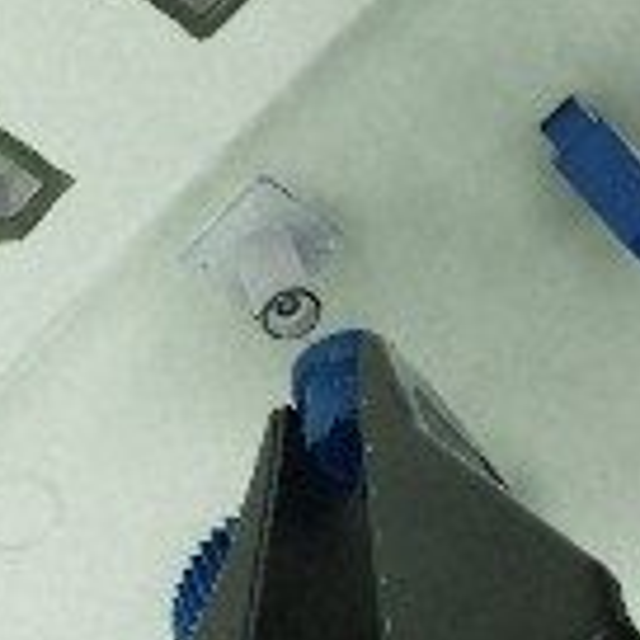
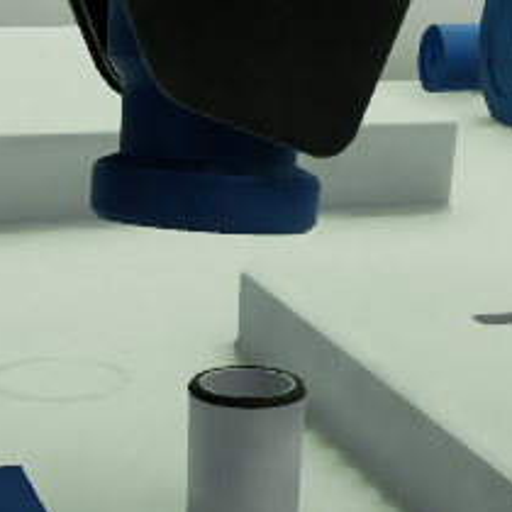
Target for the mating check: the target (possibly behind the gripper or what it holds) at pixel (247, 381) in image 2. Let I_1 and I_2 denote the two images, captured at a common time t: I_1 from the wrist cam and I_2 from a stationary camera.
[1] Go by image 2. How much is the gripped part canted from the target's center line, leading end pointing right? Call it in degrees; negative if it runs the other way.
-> -3
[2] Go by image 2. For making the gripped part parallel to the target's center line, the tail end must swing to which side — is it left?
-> yes
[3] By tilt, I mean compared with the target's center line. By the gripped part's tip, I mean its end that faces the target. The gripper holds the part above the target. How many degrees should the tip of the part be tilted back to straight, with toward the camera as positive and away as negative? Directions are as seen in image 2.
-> -7°
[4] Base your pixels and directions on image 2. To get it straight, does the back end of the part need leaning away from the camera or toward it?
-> Toward the camera
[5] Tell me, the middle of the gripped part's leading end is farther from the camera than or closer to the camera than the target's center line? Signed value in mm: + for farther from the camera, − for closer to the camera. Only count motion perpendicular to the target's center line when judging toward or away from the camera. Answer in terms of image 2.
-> -3
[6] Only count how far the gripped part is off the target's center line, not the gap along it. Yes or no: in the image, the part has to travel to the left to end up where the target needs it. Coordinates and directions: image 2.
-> No
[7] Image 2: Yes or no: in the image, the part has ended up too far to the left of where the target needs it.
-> Yes
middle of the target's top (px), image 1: (292, 316)
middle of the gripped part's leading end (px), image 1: (346, 372)
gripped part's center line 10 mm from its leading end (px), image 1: (359, 424)
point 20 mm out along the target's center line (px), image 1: (335, 411)
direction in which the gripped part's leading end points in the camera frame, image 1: [-0.20, -0.65, 0.73]
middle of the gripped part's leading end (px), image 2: (203, 223)
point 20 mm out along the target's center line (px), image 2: (260, 67)
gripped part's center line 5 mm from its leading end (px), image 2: (209, 139)
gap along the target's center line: 11 mm
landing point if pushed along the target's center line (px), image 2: (199, 393)
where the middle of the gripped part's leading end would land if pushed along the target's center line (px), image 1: (321, 321)
